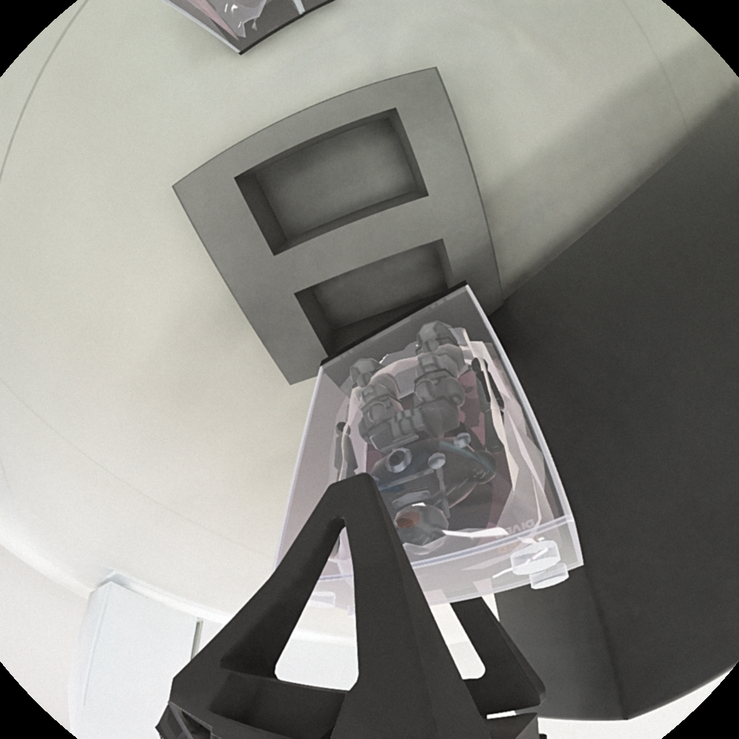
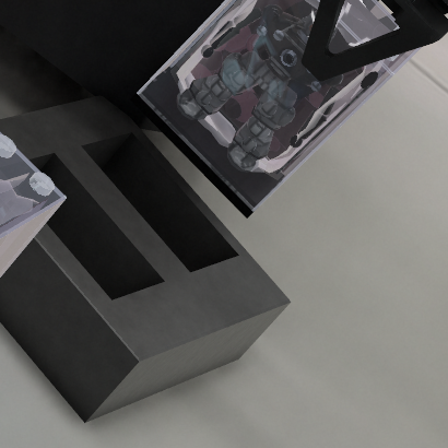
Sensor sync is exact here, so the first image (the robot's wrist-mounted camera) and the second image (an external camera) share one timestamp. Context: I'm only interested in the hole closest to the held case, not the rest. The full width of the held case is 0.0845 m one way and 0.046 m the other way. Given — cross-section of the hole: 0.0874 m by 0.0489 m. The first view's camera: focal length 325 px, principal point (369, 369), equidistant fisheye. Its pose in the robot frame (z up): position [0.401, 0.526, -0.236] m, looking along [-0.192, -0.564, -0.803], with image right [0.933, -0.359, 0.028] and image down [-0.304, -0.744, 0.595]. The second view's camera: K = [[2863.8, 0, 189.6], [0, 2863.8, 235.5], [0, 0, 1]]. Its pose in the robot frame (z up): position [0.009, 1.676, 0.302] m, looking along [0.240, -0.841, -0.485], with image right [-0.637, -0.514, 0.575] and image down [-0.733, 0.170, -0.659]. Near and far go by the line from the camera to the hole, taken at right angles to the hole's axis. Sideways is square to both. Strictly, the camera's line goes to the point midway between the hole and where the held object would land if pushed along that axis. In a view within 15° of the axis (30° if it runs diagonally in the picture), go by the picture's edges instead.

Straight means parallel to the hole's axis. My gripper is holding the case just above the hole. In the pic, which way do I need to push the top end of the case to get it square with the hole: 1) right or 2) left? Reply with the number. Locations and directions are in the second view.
2

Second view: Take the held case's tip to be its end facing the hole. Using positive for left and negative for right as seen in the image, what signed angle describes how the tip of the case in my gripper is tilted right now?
4°

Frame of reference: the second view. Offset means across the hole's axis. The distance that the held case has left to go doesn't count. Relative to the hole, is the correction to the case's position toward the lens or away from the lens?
Toward the lens

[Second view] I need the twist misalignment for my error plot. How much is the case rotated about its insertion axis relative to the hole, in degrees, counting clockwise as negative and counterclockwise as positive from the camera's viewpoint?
13°

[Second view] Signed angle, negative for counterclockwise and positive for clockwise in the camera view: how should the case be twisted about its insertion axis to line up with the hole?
13°

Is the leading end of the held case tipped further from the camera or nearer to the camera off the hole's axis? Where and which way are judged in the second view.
Further

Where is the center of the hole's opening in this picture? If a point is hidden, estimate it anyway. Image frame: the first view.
(381, 302)

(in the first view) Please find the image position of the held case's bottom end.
(412, 355)

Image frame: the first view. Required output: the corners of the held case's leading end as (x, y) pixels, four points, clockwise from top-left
(321, 360), (465, 279), (501, 350), (370, 413)

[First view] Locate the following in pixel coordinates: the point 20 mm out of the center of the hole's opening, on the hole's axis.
(383, 318)

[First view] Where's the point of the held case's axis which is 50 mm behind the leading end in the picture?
(419, 426)

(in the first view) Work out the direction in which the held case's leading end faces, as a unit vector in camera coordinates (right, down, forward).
[0.04, -0.60, 0.80]

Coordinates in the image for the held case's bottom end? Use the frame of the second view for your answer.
(205, 144)

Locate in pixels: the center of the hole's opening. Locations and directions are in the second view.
(160, 200)

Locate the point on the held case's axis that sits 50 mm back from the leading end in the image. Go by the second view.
(265, 82)

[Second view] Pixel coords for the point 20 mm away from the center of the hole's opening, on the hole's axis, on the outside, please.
(183, 174)

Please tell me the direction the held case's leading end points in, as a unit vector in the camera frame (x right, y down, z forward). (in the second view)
[-0.61, 0.60, 0.51]

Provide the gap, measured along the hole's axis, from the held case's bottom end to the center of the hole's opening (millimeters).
30.3 mm

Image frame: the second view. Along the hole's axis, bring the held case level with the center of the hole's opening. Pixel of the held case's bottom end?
(171, 183)

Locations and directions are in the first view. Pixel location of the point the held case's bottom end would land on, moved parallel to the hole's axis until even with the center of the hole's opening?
(405, 326)
